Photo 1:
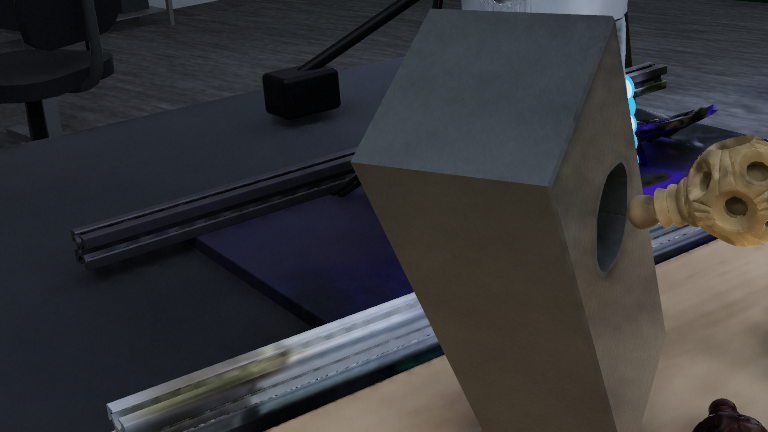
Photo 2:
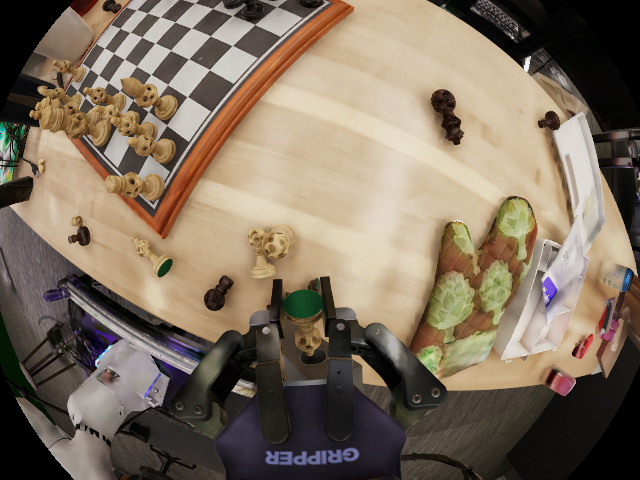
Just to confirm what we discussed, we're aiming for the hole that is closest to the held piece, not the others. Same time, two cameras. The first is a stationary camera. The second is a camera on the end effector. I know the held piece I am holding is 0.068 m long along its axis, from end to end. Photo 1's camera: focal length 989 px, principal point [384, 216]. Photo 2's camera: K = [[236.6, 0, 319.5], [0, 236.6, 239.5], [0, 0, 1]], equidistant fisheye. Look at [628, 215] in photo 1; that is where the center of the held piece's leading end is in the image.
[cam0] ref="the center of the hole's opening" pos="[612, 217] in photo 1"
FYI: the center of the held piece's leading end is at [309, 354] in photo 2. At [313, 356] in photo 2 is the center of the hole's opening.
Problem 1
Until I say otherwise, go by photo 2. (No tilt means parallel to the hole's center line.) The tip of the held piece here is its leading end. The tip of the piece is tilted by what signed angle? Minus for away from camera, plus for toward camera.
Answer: -21°
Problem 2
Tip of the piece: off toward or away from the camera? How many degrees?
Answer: Away, 21°
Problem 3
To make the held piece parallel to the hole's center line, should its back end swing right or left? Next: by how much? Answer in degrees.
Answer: 0 deg
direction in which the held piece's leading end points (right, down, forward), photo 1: [-0.78, 0.20, 0.59]
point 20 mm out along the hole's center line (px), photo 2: [310, 338]
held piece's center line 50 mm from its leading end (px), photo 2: [304, 319]
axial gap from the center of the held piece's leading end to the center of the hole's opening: 2.8 mm
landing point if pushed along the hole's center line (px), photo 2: [310, 356]
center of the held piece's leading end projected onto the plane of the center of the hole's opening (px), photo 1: [616, 213]
